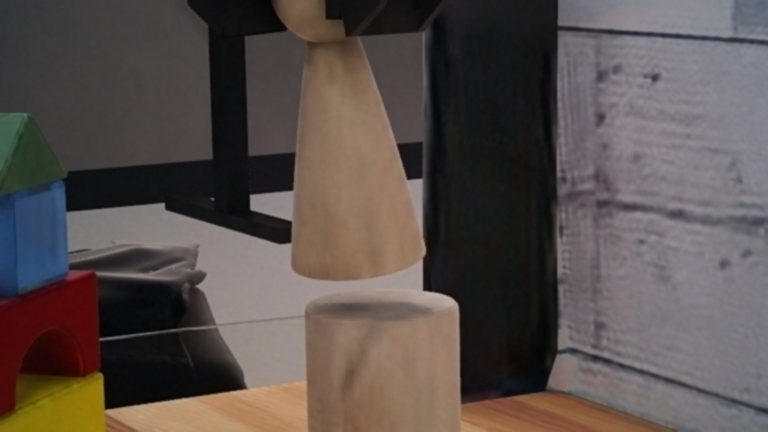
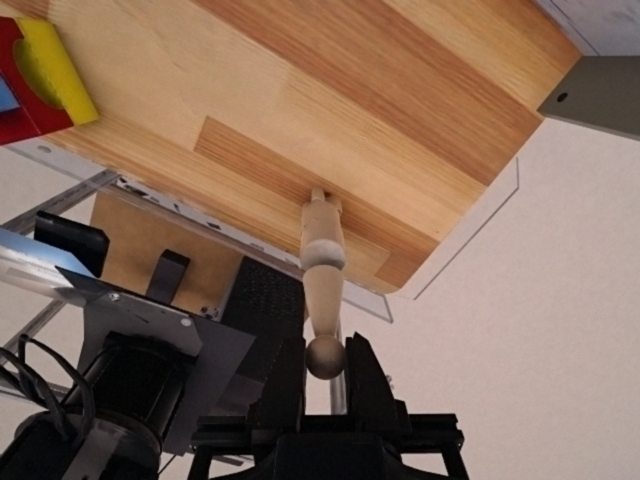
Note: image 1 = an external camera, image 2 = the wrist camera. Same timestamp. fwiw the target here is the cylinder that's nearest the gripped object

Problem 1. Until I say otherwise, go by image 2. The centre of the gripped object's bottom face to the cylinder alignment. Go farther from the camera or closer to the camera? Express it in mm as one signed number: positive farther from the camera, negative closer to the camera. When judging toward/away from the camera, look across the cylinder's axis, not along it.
-7.8
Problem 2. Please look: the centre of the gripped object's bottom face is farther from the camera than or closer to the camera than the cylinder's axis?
Farther
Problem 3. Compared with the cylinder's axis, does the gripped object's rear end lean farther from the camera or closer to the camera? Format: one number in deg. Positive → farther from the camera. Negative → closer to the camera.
+10
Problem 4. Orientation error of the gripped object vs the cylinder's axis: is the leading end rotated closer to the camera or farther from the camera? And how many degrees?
10° closer
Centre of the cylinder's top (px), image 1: (381, 301)
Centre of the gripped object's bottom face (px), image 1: (358, 258)
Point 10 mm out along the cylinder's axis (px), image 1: (380, 249)
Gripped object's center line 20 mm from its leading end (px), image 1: (346, 153)
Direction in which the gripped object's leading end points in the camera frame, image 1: [0.11, 0.95, 0.29]
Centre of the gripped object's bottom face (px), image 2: (323, 279)
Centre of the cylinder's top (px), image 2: (323, 260)
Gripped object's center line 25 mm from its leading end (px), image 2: (324, 313)
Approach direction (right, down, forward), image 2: [-0.01, -0.50, 0.87]
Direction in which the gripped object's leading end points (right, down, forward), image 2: [-0.01, -0.64, 0.77]
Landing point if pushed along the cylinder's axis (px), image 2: (323, 270)
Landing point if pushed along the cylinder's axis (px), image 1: (359, 309)
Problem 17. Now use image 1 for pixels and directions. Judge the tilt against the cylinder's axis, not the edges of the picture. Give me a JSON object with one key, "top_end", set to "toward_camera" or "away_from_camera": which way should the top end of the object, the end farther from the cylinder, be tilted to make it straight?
{"top_end": "away_from_camera"}
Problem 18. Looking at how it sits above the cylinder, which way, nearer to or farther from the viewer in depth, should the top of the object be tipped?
Away from the viewer
